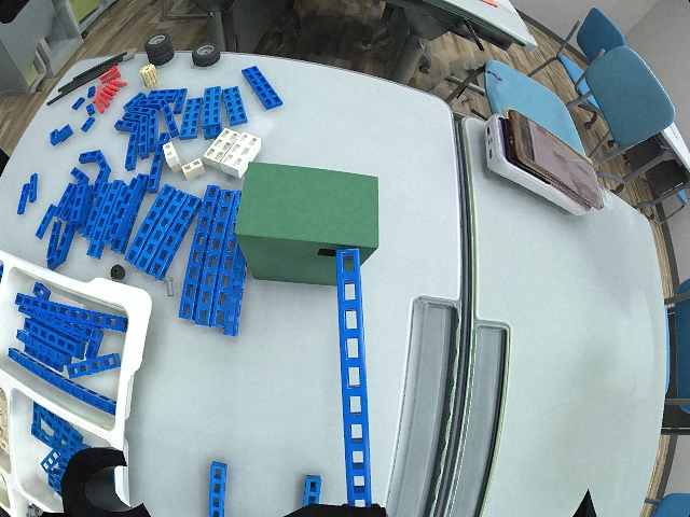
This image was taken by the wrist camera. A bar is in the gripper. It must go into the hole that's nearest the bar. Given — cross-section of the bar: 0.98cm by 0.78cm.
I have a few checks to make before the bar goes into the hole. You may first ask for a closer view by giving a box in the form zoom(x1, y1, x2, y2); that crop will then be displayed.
zoom(280, 210, 410, 340)
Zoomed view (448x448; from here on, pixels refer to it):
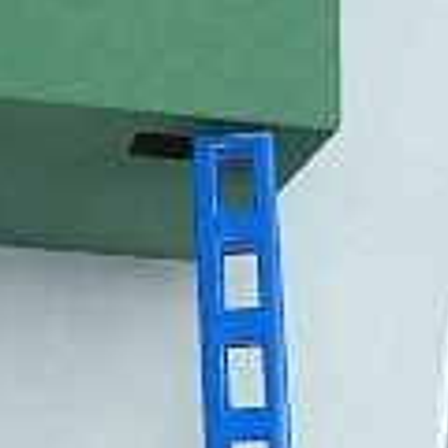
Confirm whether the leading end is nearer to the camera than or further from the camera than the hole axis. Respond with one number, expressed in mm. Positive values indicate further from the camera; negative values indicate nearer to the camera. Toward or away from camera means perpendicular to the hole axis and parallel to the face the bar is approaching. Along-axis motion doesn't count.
-5.6
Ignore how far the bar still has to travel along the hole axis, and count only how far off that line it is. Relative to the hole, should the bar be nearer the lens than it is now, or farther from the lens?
Farther
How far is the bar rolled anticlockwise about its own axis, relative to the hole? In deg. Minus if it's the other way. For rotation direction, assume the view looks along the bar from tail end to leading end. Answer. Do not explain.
15
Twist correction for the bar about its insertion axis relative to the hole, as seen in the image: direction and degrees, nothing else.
clockwise 15°
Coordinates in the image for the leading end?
(233, 143)
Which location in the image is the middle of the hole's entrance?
(178, 148)
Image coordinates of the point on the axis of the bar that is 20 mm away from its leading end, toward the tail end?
(242, 301)
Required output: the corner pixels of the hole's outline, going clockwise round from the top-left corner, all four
(136, 131), (232, 140), (216, 163), (127, 155)
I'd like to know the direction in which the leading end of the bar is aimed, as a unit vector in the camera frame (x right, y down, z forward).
[-0.05, -0.95, 0.30]
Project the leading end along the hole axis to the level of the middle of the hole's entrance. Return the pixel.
(234, 136)
